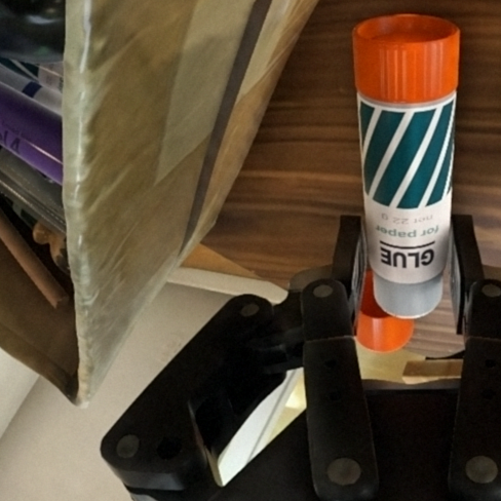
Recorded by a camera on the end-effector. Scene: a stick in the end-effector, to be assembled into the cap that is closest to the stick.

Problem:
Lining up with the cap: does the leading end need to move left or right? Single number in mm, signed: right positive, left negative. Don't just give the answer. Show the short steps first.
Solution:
Leading end at (408, 297), cap at (381, 292)
Gap along the axis ≈ 17.2 mm
Pushed straight in, it lands at (407, 325)
Its miss has a component of 25.9 px right
Scale that way ≈ 2.52 px/mm
Offset = 25.9 / 2.52 = 10.3 mm
Final answer: -10.3
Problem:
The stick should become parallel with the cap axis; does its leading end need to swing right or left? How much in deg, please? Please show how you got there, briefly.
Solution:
Leading end at (408, 297)
50 mm back along its center line: (406, 180)
If it were straight, that would be at (409, 190)
The difference has a component of 1.9 px left
At about 3.37 px/mm, that's 1.9 / 3.37 = 0.6 mm
Its rear end leans asin(0.6 / 50) = 1° that way, so its leading end points right
Final answer: Left, 1°
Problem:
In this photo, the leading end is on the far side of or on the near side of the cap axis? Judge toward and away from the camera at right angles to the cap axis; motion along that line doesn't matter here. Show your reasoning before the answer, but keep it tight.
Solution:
Leading end at (408, 297), cap at (381, 292)
Gap along the axis ≈ 17.2 mm
Pushed straight in, it lands at (407, 325)
Its miss has a component of 34.1 px to the near side
Scale that way ≈ 1.98 px/mm
Offset = 34.1 / 1.98 = 17.2 mm
Final answer: Near side
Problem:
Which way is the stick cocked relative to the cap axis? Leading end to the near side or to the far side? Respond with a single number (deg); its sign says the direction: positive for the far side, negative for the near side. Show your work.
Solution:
Leading end at (408, 297)
50 mm back along its center line: (406, 180)
If it were straight, that would be at (409, 190)
The difference has a component of 9.9 px to the far side
At about 2.09 px/mm, that's 9.9 / 2.09 = 4.7 mm
Its rear end leans asin(4.7 / 50) = 5° that way, so its leading end points to the near side
Final answer: -5
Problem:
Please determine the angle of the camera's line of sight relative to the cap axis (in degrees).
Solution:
40°
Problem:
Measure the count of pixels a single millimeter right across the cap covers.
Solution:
2.5
